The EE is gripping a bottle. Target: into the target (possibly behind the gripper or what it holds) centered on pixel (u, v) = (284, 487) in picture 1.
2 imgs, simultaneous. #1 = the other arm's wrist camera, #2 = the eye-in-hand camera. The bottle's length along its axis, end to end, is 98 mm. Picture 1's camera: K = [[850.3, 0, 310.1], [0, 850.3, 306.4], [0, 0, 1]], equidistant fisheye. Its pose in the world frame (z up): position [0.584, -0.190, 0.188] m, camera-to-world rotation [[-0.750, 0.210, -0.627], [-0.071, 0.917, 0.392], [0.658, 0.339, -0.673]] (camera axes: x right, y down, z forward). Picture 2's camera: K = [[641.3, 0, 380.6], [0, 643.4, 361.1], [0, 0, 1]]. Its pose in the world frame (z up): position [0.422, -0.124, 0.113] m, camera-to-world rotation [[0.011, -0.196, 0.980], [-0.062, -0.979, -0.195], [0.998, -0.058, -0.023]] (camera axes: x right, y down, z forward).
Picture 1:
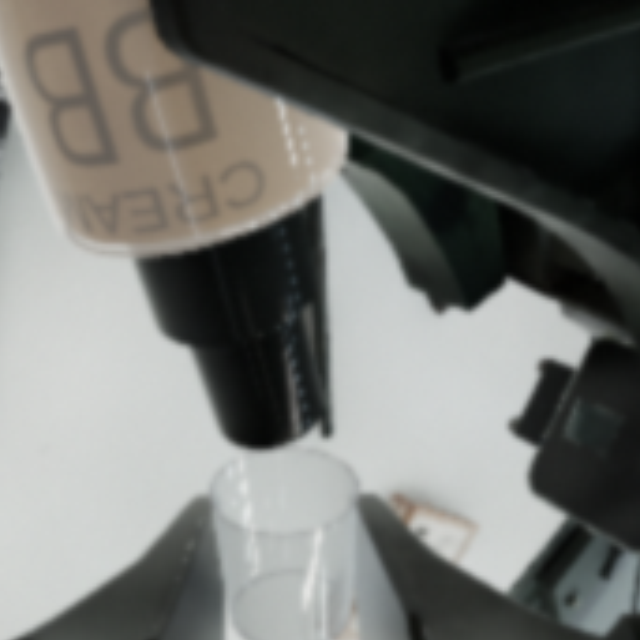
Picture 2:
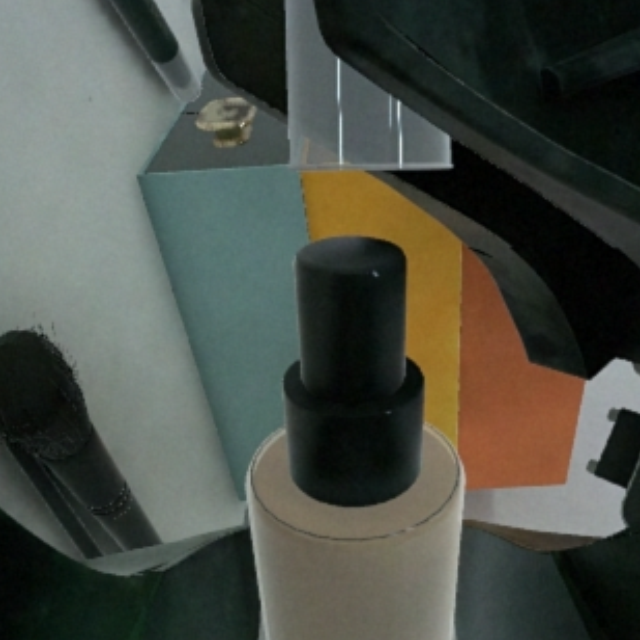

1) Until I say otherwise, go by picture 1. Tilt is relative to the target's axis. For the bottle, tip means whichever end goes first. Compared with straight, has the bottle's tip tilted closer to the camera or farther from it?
Farther from the camera.

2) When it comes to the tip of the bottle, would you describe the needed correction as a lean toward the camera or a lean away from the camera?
Toward

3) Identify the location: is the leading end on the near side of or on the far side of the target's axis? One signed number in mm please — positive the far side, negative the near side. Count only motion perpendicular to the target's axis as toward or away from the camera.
3

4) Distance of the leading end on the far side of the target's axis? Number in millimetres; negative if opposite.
3

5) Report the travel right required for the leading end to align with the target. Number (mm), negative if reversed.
1

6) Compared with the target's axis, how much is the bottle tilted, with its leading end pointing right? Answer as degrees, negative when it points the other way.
11

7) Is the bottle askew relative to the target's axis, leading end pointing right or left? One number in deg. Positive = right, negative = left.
11
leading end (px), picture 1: (272, 416)
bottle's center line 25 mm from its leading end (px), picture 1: (227, 270)
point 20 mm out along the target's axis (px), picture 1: (278, 370)
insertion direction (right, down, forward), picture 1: [0.02, 0.91, 0.41]
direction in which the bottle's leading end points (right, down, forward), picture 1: [0.21, 0.82, 0.53]
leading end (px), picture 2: (350, 250)
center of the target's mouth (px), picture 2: (370, 169)
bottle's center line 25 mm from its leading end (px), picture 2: (353, 400)
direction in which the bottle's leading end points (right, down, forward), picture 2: [0.00, -0.87, -0.49]
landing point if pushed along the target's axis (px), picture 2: (347, 169)
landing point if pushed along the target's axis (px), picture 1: (275, 477)
